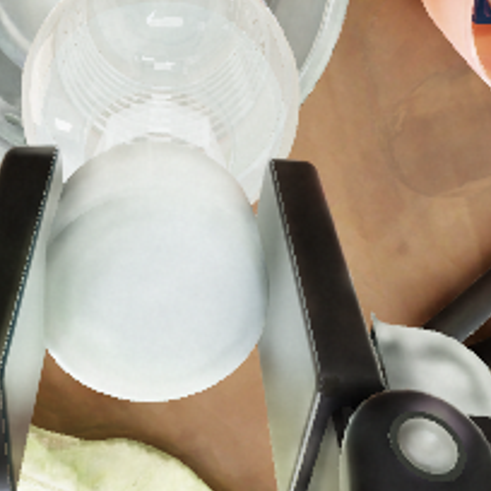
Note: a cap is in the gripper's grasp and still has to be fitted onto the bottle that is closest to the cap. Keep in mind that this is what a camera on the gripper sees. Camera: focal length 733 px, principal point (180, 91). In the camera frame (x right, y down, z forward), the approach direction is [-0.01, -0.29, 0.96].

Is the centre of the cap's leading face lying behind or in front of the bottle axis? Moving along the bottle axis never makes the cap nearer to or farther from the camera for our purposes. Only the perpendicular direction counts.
In front
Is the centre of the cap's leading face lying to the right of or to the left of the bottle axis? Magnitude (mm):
0.4 mm left
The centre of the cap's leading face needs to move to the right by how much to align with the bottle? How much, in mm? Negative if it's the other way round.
0.4
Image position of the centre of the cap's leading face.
(151, 239)
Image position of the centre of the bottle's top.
(157, 190)
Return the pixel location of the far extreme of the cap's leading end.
(147, 330)
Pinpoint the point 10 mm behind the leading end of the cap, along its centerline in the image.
(151, 275)
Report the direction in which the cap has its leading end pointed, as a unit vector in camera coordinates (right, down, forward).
[-0.03, -0.27, 0.96]
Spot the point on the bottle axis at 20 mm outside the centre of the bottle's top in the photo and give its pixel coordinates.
(154, 249)
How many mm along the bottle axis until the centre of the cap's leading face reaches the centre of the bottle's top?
19.9 mm
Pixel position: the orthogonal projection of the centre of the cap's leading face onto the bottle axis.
(154, 249)
